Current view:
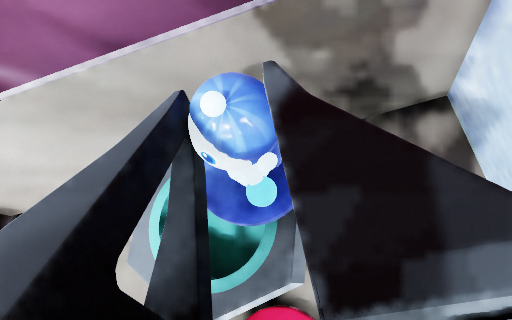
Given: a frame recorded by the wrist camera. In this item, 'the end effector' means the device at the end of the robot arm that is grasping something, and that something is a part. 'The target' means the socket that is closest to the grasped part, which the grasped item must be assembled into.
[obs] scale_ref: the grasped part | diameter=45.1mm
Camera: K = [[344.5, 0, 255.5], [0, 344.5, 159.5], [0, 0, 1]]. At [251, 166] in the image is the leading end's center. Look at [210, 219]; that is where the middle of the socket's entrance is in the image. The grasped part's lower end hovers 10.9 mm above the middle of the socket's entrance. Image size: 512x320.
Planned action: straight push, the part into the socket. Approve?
No. Swing the part's rear end 5° left, pivoting on its leading end. Shift the part 20.7 mm left and 17.3 mm down in the image. Then guide it straight in.
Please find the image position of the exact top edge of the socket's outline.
[212, 165]
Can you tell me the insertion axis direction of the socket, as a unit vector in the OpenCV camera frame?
[0.27, 0.33, 0.90]
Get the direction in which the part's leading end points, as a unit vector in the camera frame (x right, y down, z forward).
[0.18, 0.32, 0.93]
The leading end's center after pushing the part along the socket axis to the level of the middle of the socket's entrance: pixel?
[258, 175]
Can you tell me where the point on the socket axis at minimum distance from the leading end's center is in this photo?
[198, 214]
